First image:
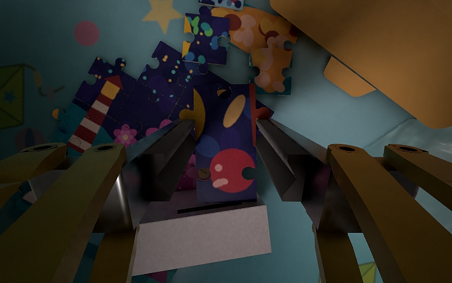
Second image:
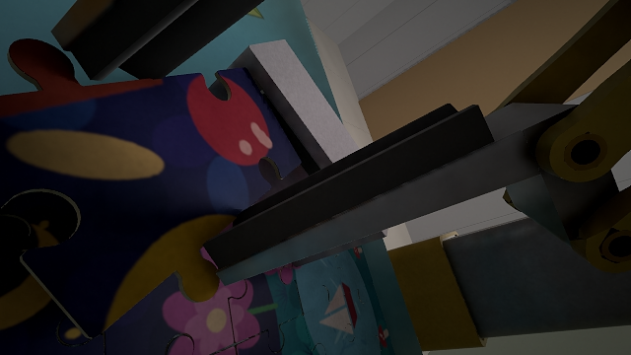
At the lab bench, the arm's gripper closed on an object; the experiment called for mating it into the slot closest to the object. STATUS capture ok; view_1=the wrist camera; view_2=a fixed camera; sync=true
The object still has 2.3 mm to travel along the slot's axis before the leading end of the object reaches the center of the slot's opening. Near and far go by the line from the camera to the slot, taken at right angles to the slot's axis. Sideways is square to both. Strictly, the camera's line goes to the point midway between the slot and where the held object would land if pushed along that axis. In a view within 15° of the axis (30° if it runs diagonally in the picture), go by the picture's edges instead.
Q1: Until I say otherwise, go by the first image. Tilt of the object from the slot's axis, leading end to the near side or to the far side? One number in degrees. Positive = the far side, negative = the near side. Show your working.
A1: If it were straight, the object would be seen about 67° from end-on
It's seen about 68° from end-on
Its rear end leans 68 - 67 = 1° to the far side, so its leading end points to the near side
Answer: -1
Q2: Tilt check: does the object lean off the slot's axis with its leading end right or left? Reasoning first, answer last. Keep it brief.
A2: Leading end at x=226, y=202
50 mm back along its center line: x=225, y=136
If it were straight, that would be at x=218, y=137
The difference has a component of 6.7 px right
At about 1.33 px/mm, that's 6.7 / 1.33 = 5.0 mm
Its rear end leans asin(5.0 / 50) = 6° that way, so its leading end points left
Answer: left
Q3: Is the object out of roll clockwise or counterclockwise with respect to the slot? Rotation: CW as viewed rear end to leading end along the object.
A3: clockwise
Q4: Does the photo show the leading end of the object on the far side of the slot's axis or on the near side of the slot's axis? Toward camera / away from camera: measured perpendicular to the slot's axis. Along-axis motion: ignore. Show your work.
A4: The first image: leading end at x=226, y=202, slot at x=209, y=207
The second image: leading end at x=273, y=117, slot at x=292, y=142
Let g be the gap along the axis, d the offset away from the first image's camera, and s the offset to the right in the first image
s ≈ 13.5 mm
In the first image it looks 1.1 mm out along the axis: 0.92 g + 0.39 d - 0.02 s = 1.1
In the second image it looks -1.8 mm out along the axis: 0.53 g + 0.84 d - 0.11 s = -1.8
Solving: g = 2.2 mm, d = -1.8 mm
Answer: near side
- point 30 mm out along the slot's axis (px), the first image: x=204, y=168
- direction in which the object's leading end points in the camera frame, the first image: [0.02, 1.00, 0.04]
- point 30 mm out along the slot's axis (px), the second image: x=261, y=173
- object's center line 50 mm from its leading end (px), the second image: x=183, y=156
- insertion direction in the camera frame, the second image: [0.31, -0.47, 0.82]
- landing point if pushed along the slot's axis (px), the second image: x=275, y=115
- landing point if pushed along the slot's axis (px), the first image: x=227, y=205
